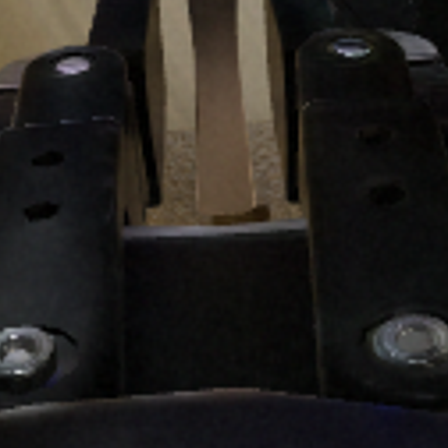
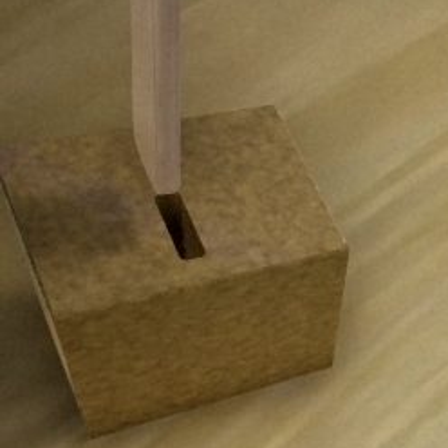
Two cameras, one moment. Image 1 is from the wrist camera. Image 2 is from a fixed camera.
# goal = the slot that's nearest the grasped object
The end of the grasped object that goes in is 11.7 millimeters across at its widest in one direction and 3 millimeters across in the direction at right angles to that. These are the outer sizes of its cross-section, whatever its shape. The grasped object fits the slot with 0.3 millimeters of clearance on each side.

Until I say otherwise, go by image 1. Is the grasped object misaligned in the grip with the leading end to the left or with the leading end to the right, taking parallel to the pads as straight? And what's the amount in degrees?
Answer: 0°
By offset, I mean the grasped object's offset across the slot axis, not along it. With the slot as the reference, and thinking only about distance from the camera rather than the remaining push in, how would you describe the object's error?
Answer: Closer to the camera than the target
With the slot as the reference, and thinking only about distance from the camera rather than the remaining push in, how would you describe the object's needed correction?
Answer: Further from the camera
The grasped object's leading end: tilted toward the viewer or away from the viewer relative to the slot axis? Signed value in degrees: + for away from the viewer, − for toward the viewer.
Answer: -4
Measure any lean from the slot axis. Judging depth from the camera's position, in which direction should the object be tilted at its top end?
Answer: Toward the camera's position
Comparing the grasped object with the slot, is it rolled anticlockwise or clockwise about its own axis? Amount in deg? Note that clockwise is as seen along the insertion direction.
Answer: Clockwise, 2°
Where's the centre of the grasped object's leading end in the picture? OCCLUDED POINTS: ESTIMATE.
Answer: (226, 209)
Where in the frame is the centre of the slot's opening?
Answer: (240, 215)
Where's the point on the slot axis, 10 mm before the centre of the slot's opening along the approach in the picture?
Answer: (239, 198)
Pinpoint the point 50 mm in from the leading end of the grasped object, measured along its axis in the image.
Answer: (217, 82)
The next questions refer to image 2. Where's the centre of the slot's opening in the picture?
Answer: (179, 225)
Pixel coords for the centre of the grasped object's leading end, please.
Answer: (156, 170)
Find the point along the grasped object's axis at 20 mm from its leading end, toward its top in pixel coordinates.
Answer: (155, 55)
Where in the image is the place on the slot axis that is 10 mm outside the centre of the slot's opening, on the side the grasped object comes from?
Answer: (175, 179)
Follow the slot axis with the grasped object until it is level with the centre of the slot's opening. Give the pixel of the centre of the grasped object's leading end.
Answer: (161, 212)
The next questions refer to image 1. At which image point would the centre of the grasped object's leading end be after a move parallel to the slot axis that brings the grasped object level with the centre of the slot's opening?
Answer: (227, 224)
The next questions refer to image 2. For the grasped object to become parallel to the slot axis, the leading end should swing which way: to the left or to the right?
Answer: Right
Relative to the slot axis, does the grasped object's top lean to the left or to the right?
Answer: Right
